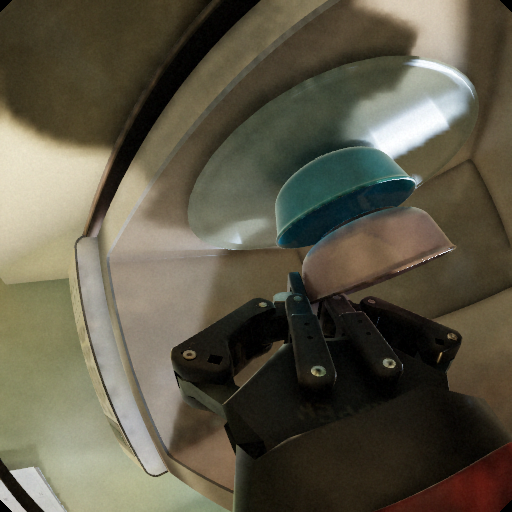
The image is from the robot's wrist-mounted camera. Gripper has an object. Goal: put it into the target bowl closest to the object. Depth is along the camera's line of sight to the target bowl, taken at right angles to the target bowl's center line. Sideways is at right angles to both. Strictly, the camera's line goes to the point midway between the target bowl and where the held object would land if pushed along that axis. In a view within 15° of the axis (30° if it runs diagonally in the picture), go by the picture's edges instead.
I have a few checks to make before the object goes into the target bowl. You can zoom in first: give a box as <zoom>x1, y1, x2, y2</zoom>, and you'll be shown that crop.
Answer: <zoom>230, 70, 480, 320</zoom>
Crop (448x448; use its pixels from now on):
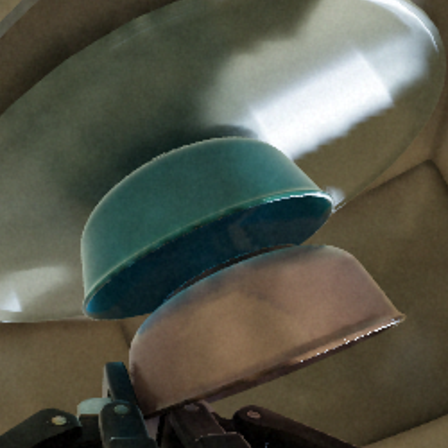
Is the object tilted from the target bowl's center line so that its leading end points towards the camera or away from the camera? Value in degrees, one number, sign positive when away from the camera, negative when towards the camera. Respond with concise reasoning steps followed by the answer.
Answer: If it were straight, the object would be seen about 80° from end-on
It's seen about 76° from end-on
Its rear end leans 80 - 76 = 4° towards the camera, so its leading end points away from the camera
So: 4
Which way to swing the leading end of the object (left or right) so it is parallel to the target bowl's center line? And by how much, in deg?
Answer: Left, 1 degree
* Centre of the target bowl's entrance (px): [212, 266]
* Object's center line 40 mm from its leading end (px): [269, 377]
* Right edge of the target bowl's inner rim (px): [328, 212]
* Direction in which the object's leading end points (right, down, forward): [-0.27, -0.92, 0.28]
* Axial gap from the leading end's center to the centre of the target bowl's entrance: 10.9 mm
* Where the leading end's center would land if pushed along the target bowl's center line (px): [222, 259]
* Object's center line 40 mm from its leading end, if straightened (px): [270, 376]
